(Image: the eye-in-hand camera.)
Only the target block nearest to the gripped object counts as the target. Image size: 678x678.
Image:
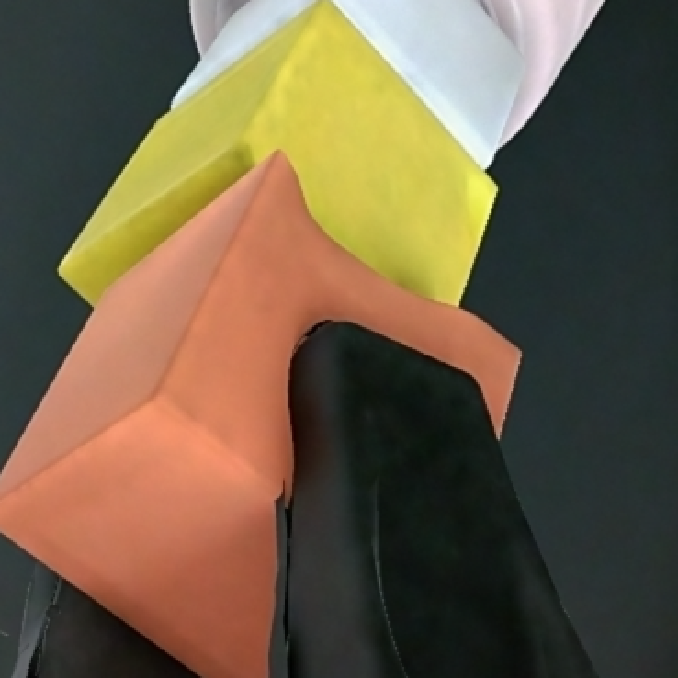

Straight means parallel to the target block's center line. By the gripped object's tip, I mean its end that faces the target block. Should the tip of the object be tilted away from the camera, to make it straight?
Yes

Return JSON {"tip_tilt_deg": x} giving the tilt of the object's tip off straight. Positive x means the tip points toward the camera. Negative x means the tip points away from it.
{"tip_tilt_deg": 2}

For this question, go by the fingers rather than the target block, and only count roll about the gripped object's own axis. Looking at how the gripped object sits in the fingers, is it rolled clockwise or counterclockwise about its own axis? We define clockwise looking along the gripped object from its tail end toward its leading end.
counterclockwise

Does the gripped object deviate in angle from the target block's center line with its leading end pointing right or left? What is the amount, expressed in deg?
1° left

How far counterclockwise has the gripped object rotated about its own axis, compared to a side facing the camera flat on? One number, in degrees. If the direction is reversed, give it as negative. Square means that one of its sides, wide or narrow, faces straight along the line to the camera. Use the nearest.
-24

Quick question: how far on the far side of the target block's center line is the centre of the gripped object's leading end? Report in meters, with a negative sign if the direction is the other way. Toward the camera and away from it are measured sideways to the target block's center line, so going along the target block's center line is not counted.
-0.0070

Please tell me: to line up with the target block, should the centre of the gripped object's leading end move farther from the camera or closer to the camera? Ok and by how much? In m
0.0070 m farther

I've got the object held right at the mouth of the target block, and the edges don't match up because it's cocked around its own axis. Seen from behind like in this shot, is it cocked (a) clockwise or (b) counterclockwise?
b

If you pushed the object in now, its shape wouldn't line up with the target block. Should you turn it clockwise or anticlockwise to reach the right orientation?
Turn it clockwise.

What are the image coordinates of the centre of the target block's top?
(238, 317)

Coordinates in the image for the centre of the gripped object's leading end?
(303, 316)

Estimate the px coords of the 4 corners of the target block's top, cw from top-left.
(50, 274), (232, 148), (444, 365), (242, 453)

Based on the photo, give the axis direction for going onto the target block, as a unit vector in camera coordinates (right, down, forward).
[0.38, -0.66, 0.65]

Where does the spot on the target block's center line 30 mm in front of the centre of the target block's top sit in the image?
(140, 508)

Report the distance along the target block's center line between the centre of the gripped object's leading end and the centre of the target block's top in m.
0.0018 m

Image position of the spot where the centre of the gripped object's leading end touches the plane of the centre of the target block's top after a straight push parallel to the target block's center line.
(308, 306)
